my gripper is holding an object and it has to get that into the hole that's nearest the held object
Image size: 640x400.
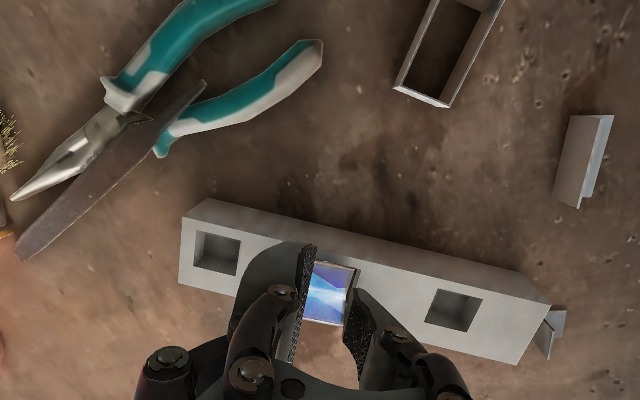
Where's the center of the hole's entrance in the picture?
(333, 282)
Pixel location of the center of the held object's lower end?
(328, 278)
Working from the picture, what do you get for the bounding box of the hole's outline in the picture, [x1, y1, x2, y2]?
[307, 258, 361, 304]
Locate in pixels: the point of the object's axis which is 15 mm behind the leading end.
(327, 301)
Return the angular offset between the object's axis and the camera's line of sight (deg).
43°
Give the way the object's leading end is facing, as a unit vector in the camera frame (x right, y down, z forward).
[0.08, -0.48, 0.87]
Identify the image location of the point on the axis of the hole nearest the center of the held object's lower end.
(333, 291)
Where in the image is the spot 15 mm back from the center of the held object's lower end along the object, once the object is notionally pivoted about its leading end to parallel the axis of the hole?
(326, 297)
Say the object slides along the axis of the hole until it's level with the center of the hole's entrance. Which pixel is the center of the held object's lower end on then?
(329, 269)
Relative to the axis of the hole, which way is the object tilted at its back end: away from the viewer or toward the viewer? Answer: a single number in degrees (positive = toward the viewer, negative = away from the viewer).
-10
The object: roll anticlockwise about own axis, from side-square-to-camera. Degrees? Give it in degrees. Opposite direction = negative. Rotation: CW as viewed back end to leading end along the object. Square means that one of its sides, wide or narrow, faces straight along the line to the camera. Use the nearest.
-9
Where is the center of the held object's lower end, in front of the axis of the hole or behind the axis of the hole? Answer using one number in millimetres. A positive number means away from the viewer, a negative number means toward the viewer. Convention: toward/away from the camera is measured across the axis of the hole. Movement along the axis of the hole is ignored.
-7.5
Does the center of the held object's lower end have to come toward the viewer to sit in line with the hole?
No
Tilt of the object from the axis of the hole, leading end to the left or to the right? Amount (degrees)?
Left, 1°
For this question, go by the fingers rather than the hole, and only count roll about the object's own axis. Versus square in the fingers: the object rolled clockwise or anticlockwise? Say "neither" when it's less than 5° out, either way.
neither
